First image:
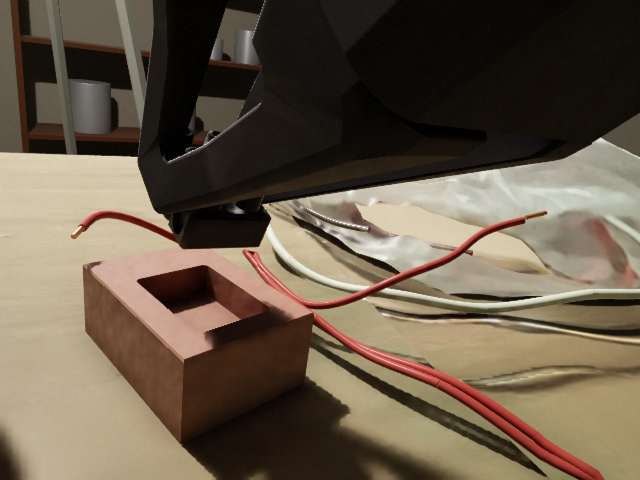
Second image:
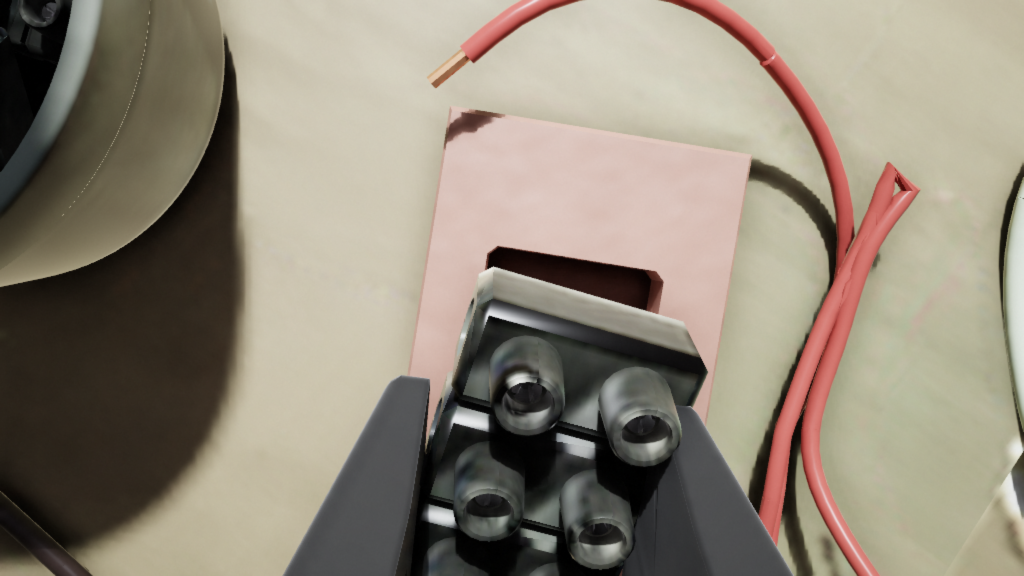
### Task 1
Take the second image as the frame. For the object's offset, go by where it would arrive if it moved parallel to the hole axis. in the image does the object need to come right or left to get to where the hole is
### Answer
right

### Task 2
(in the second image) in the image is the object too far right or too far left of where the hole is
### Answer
too far left

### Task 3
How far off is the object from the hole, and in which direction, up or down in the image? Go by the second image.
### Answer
1 mm down

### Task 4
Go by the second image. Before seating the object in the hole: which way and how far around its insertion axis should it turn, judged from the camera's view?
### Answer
counterclockwise 8°

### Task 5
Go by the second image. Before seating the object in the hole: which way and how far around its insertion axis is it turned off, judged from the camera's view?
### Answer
clockwise 8°

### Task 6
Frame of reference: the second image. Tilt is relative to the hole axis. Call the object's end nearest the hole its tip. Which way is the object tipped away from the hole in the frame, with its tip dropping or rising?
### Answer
rising

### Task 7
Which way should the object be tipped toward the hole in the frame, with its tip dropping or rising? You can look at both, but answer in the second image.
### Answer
dropping

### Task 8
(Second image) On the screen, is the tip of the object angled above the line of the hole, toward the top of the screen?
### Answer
Yes
